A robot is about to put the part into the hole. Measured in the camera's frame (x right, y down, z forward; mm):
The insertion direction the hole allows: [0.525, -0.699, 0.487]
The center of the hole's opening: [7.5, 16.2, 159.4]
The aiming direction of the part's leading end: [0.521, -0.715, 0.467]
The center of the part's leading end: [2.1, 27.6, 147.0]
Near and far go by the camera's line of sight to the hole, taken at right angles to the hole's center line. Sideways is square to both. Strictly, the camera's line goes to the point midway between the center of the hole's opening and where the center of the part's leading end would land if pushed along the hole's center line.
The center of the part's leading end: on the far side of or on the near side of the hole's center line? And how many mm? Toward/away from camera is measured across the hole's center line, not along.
near side, 4.4 mm
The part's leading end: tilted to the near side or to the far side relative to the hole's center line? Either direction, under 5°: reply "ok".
ok
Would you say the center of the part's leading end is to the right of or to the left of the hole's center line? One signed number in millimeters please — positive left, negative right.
-3.1
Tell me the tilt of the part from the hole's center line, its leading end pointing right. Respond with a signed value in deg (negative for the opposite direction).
-0.6
